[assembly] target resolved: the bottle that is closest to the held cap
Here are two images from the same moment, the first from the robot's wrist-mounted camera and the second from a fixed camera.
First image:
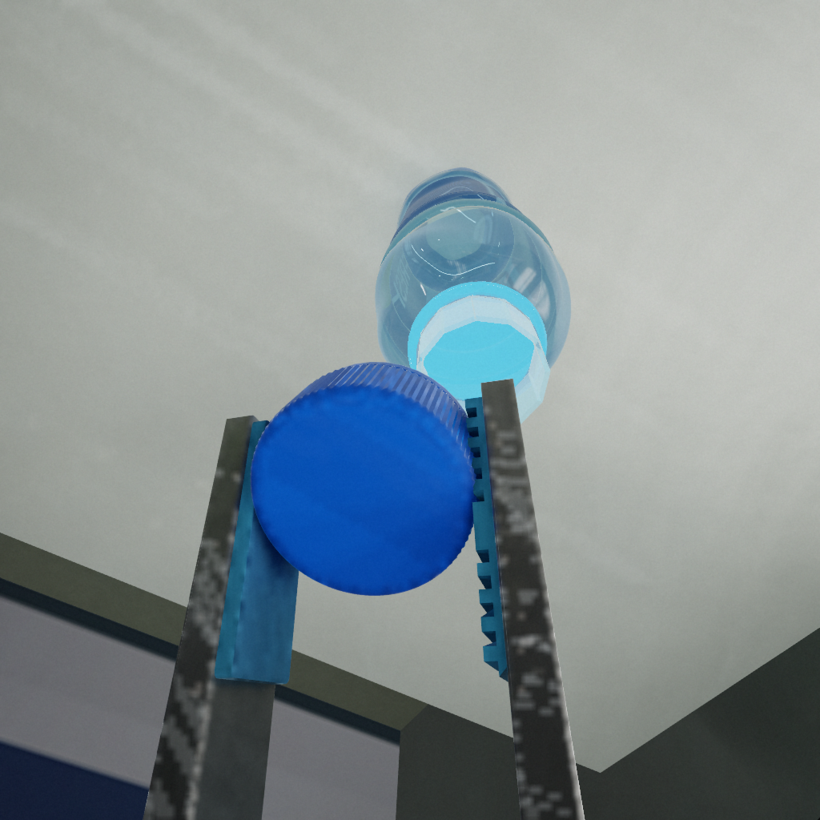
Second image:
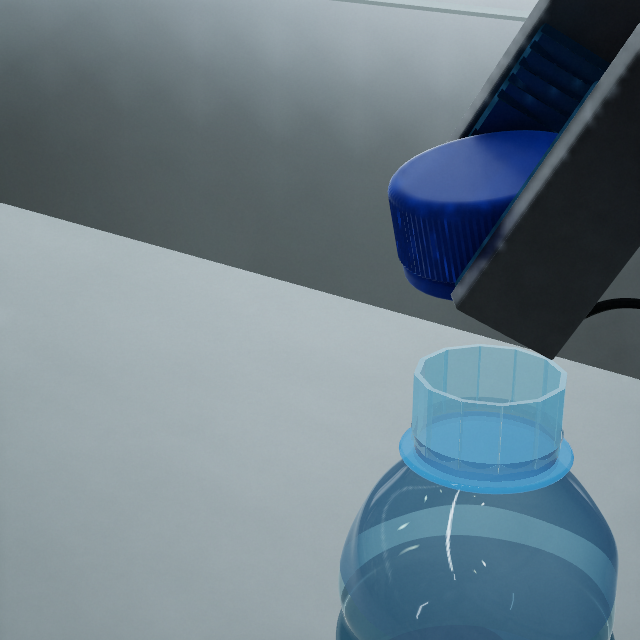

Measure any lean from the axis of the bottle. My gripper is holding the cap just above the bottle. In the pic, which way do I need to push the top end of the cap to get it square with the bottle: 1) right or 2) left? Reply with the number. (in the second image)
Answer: 1

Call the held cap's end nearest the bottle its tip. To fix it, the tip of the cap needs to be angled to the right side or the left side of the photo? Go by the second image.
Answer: It needs to be angled to the left side.

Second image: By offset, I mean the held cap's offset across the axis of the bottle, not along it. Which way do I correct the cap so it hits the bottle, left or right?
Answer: left

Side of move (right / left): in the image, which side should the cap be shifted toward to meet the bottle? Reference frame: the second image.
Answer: Left

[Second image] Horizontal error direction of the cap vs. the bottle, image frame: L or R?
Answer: R

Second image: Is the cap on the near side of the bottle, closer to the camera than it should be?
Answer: Yes

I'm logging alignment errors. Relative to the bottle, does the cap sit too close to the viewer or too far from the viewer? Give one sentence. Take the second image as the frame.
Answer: It sits too close to the viewer.

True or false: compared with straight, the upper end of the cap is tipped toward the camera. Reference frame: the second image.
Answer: True
